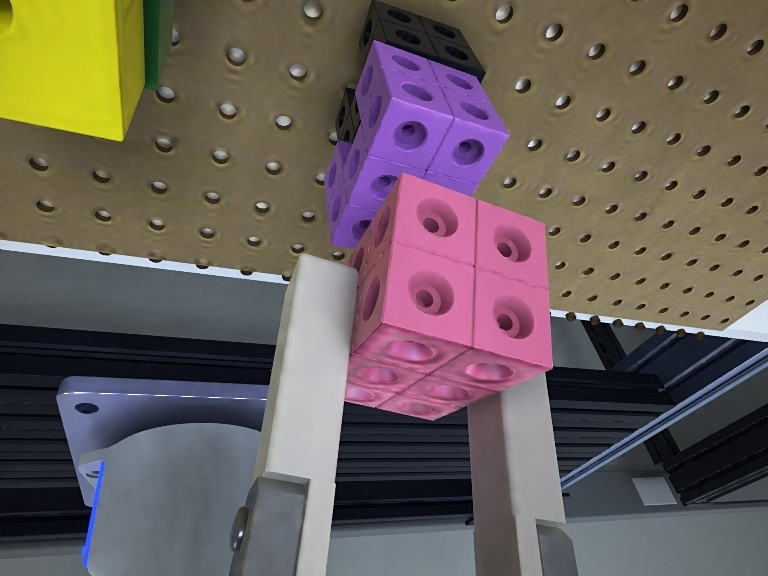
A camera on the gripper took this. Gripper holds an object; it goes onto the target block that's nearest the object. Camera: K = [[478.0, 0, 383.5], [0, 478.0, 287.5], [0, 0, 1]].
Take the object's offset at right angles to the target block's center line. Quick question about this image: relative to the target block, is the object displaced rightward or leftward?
It's displaced leftward.
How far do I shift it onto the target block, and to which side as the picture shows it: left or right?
2 mm to the right
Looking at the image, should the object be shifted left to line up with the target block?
No
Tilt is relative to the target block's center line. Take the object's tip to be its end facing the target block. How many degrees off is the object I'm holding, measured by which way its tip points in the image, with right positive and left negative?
17°
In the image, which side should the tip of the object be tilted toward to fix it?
Left
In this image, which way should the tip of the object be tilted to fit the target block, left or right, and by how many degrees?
Left, 17 degrees
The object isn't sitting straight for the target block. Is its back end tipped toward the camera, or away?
Away
